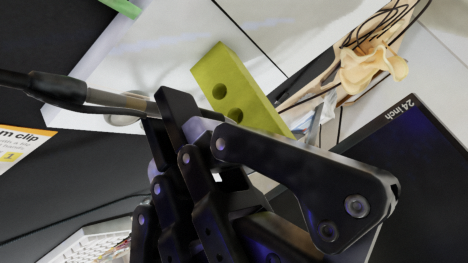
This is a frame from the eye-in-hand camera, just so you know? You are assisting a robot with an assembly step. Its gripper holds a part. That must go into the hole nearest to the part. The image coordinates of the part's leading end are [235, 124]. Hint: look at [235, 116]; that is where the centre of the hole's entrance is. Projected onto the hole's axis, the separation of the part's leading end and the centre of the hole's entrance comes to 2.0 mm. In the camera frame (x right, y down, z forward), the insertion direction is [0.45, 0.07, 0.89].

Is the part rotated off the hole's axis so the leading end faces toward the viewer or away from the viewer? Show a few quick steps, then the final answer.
Leading end at [235, 124]
50 mm back along its center line: [179, 113]
If it were straight, that would be at [193, 116]
The difference has a component of 15.7 px away from the viewer
At about 1.47 px/mm, that's 15.7 / 1.47 = 10.7 mm
Its rear end leans asin(10.7 / 50) = 12° that way, so its leading end points toward the viewer
=> toward
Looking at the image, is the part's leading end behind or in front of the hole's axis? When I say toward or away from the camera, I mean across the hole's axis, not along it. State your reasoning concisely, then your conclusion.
Leading end at [235, 124], hole at [235, 116]
Gap along the axis ≈ 2.0 mm
Pushed straight in, it lands at [236, 125]
Its miss has a component of 3.4 px toward the viewer
Scale that way ≈ 1.24 px/mm
Offset = 3.4 / 1.24 = 2.7 mm
=> in front
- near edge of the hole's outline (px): [242, 117]
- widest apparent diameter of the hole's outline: 18 px
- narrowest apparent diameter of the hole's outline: 16 px
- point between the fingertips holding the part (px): [165, 103]
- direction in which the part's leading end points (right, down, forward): [0.62, 0.11, 0.77]
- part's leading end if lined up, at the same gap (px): [233, 115]
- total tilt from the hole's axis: 12°
